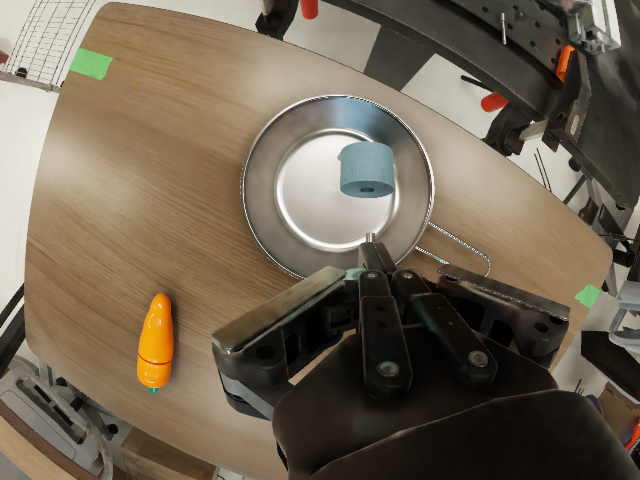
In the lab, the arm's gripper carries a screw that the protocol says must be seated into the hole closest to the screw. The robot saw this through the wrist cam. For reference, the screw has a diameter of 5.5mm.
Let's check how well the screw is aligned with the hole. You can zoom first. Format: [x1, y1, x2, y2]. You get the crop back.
[330, 180, 430, 280]
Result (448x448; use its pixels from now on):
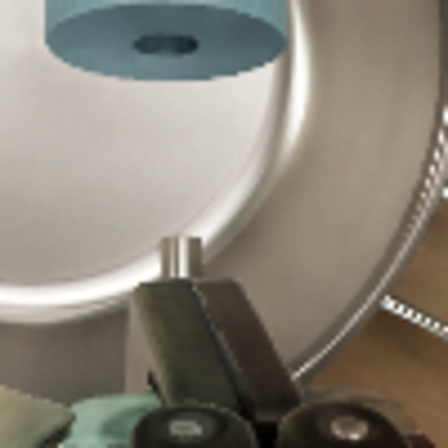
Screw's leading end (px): (179, 237)
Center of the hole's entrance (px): (165, 45)
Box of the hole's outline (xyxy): [132, 34, 199, 56]
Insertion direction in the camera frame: [0.04, -0.98, 0.17]
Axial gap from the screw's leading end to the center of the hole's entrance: 25.5 mm
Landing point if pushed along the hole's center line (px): (181, 46)

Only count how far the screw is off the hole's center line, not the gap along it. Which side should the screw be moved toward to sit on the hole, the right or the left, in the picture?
left

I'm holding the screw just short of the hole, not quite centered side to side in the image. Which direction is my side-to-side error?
Rightward.
